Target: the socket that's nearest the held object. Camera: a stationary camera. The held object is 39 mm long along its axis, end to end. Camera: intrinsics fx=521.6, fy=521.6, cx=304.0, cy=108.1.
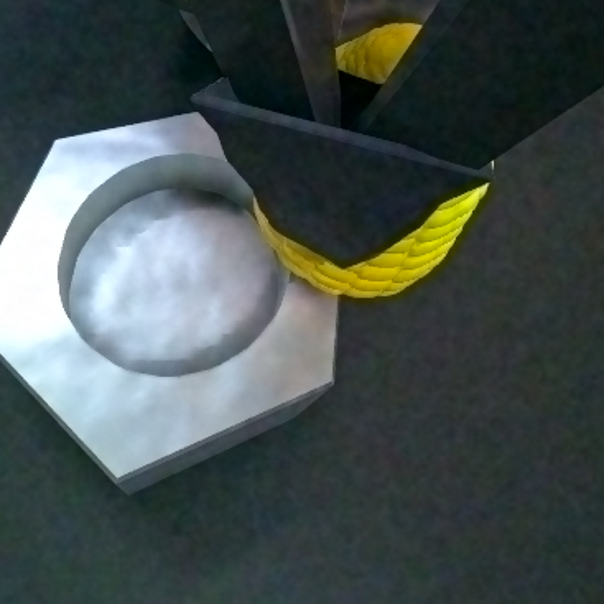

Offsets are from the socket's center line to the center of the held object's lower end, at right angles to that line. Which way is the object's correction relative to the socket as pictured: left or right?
Left

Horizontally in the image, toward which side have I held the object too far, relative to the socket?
The right.

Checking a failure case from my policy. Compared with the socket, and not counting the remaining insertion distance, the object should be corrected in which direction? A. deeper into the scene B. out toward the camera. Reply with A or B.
B
